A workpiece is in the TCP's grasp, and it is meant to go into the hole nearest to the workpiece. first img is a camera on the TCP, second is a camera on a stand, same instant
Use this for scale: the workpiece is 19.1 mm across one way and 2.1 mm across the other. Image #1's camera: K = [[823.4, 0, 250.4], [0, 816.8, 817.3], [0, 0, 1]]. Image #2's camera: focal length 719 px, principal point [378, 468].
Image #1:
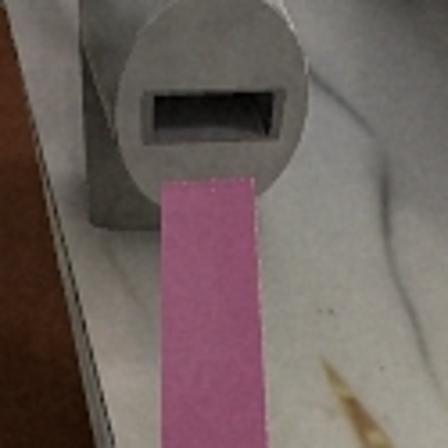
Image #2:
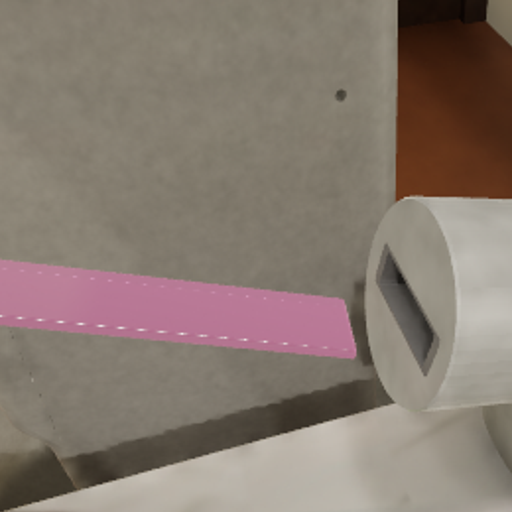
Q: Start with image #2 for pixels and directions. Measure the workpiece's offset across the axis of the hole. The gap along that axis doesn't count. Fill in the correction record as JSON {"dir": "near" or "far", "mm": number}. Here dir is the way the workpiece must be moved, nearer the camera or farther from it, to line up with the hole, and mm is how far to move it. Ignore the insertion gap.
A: {"dir": "near", "mm": 7}

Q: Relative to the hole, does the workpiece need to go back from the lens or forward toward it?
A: Forward toward the lens, 7 mm.

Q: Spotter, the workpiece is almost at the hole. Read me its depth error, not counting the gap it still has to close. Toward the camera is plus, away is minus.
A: -7 mm

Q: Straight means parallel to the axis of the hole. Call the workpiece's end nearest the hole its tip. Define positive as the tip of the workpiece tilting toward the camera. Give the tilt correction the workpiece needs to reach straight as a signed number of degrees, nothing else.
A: -11

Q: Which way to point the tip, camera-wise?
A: Away from the camera.

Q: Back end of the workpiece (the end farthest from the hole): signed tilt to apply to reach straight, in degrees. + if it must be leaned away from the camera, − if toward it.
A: -11°

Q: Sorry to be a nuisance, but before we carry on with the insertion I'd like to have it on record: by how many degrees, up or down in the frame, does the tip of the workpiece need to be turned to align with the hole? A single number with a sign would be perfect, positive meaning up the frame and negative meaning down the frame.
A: +8°

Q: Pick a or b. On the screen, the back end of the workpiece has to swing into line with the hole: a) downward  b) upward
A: a

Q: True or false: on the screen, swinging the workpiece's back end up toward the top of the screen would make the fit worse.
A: True

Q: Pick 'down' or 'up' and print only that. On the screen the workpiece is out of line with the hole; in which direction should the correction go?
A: up

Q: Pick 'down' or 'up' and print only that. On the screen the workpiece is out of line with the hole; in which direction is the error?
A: down
